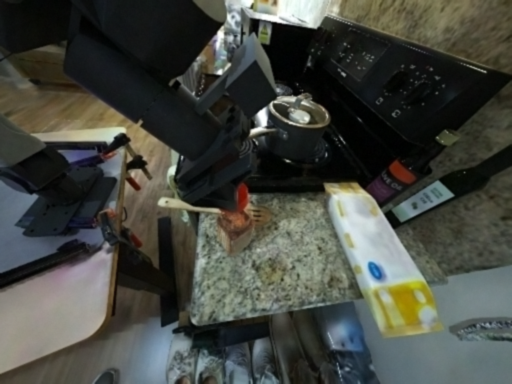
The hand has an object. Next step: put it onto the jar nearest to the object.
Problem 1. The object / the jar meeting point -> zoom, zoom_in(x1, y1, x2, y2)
zoom_in(190, 170, 290, 270)
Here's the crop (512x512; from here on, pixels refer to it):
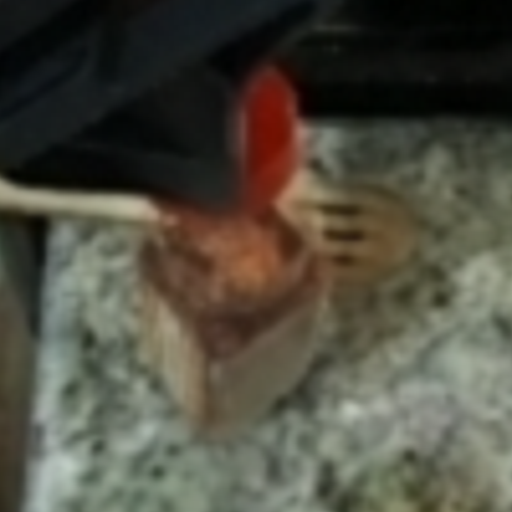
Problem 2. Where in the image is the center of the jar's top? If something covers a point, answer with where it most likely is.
(237,209)
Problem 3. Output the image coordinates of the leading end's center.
(217,150)
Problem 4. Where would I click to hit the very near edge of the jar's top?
(234,281)
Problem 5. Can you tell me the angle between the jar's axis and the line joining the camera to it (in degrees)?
30.6
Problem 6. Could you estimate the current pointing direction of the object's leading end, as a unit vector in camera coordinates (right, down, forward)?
[0.02, 0.60, 0.80]
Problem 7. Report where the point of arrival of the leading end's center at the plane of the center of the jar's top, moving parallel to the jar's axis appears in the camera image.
(216,158)
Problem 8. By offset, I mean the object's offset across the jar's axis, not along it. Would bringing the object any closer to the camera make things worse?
No
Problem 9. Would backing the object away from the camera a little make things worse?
Yes
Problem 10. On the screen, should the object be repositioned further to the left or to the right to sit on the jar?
It should be repositioned further to the right.
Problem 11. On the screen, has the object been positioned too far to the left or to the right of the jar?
It has been positioned too far to the left.
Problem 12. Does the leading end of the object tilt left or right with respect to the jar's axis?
Right
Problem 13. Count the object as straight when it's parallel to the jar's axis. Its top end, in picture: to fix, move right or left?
right
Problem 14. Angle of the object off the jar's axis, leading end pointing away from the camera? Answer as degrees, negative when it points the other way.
+0.3
